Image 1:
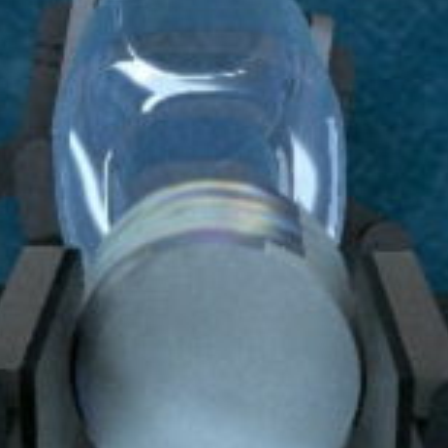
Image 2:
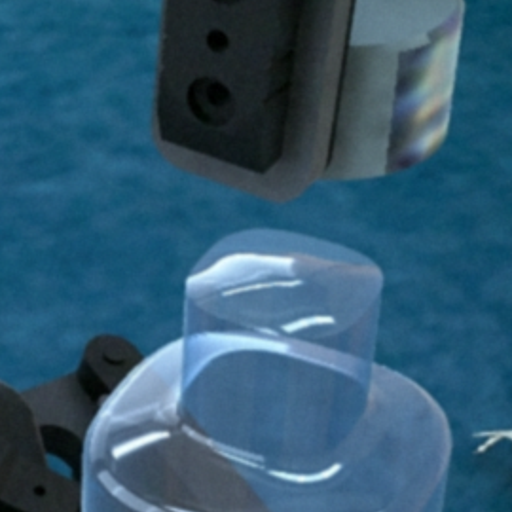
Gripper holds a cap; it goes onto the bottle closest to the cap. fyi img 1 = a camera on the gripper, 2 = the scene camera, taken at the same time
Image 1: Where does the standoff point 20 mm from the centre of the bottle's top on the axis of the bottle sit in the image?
[202, 304]
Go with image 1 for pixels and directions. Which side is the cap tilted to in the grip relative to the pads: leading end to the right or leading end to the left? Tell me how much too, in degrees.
left, 1°
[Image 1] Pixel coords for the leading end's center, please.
[218, 307]
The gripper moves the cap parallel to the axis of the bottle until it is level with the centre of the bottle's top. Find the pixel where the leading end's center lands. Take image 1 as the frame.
[214, 221]
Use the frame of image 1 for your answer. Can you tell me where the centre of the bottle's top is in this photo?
[201, 244]
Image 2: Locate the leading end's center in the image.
[316, 116]
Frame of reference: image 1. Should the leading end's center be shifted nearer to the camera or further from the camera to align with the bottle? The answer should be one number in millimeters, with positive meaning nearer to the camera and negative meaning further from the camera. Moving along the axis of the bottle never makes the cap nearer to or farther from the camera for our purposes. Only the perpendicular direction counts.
-3.6
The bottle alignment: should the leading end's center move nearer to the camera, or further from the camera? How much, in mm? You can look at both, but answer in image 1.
further, 3.6 mm
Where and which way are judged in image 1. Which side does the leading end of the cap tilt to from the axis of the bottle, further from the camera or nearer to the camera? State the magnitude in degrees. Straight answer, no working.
0°
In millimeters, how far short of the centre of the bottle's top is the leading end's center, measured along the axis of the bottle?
28.4 mm
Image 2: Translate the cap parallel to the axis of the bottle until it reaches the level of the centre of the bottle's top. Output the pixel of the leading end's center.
[302, 294]
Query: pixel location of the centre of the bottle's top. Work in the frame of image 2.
[284, 280]
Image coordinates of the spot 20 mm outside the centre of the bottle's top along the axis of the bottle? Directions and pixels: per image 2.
[293, 158]
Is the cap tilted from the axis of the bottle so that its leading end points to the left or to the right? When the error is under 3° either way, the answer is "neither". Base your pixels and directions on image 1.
neither
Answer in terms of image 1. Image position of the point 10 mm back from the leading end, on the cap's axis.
[218, 345]
